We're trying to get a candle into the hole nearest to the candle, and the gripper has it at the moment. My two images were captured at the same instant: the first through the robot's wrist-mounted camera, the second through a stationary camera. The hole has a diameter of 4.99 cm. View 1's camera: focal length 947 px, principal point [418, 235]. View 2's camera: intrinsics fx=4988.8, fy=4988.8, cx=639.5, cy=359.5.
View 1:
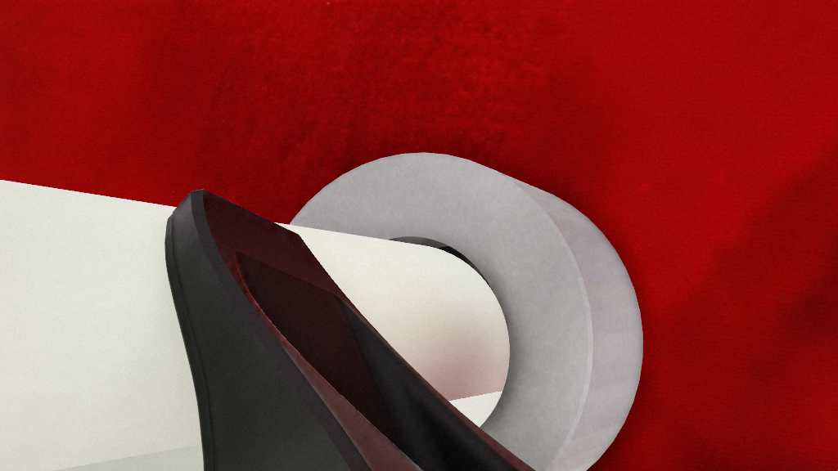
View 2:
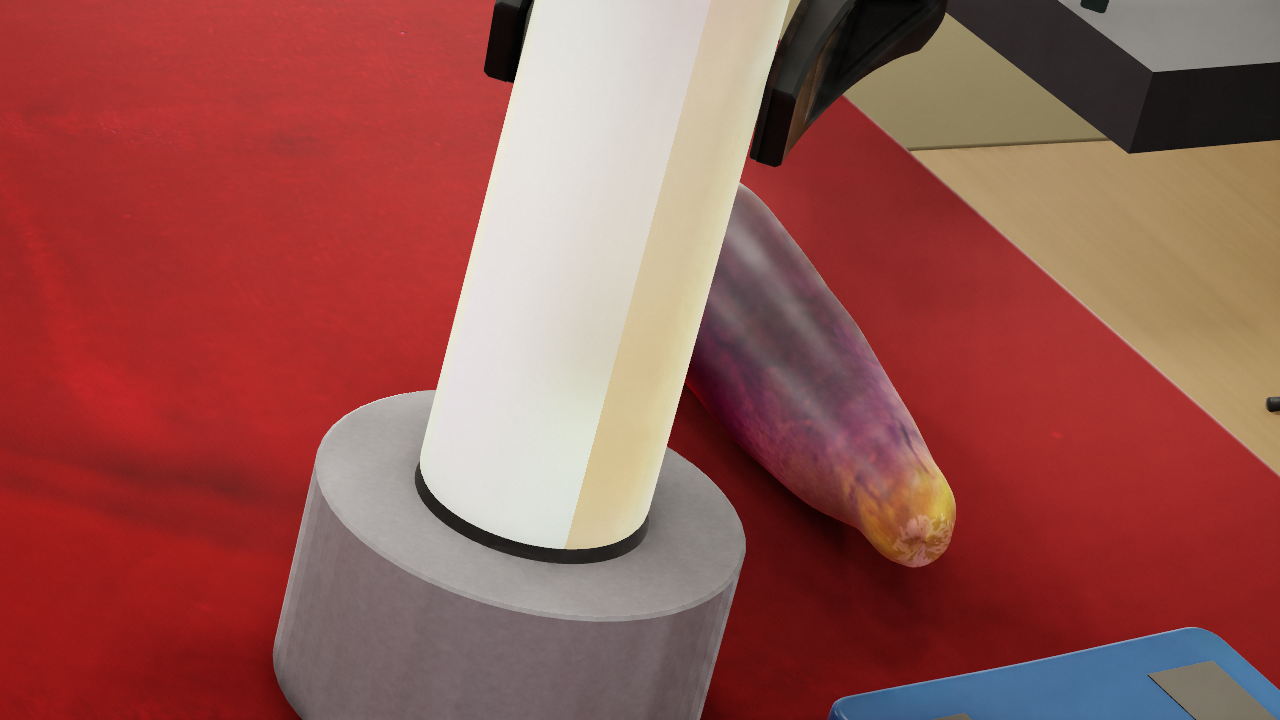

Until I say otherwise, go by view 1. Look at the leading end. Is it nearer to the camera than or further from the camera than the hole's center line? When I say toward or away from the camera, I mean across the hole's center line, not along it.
nearer
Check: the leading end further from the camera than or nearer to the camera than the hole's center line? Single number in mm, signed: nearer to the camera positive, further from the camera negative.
2.4
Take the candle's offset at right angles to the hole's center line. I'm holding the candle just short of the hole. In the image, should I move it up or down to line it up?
up
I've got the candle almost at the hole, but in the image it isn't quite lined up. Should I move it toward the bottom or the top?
top
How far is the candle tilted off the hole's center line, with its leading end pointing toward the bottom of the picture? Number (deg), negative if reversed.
-1
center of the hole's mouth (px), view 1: [406, 340]
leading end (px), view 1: [414, 348]
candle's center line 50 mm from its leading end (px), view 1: [296, 355]
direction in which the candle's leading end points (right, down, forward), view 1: [0.44, 0.08, 0.89]
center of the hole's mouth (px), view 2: [532, 498]
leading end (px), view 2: [532, 489]
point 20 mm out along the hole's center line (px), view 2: [553, 415]
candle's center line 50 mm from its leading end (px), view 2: [587, 278]
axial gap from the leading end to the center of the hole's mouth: 0.4 mm
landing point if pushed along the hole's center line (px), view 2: [532, 491]
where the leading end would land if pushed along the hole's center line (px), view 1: [415, 348]
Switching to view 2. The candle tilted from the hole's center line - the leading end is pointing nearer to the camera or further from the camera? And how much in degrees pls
nearer, 1°
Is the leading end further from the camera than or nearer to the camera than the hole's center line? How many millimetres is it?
further, 3.1 mm
